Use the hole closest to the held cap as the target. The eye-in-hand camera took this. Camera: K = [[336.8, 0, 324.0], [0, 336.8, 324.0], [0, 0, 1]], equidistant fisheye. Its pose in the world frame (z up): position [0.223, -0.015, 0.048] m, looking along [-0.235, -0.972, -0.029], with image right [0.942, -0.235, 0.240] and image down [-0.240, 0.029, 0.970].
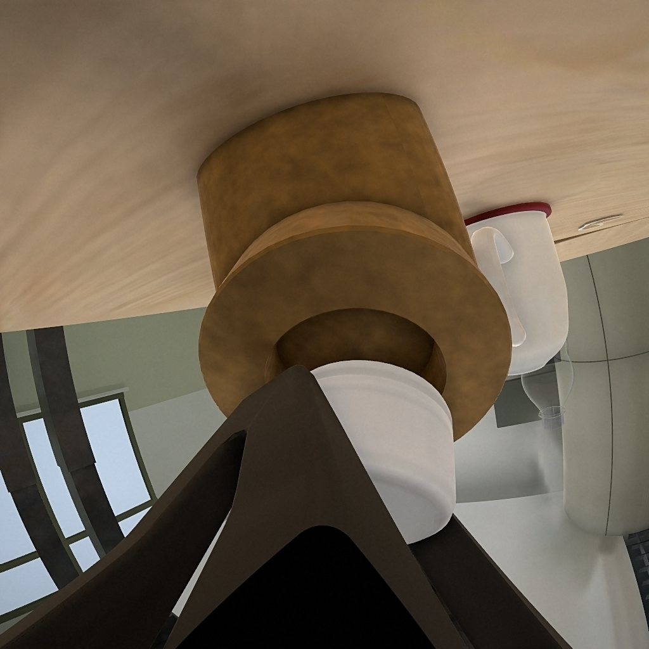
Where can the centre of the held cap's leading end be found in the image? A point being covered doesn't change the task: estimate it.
(367, 416)
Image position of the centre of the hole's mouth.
(355, 387)
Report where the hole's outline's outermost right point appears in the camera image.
(445, 382)
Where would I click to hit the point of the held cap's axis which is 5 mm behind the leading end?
(364, 436)
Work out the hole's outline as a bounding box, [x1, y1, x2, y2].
[264, 308, 446, 441]
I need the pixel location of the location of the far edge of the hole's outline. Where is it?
(357, 441)
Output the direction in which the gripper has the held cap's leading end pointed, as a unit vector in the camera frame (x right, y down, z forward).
[0.21, -0.55, 0.81]
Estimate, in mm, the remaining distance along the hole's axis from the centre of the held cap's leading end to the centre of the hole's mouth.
2 mm
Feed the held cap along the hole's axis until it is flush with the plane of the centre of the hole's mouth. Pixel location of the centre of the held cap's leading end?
(367, 407)
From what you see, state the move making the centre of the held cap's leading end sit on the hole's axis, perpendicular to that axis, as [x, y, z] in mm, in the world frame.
[-0.6, 3.5, -5.3]
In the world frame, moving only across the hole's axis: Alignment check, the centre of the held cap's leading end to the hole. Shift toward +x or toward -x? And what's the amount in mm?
-x, 1 mm
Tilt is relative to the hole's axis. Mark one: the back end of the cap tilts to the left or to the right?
left
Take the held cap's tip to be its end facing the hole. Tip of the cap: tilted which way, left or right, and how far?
9° to the right
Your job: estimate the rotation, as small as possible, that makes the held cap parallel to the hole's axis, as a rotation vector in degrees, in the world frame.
[2, 5, -7]
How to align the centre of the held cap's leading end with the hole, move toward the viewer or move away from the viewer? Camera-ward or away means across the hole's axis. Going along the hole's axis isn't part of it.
toward
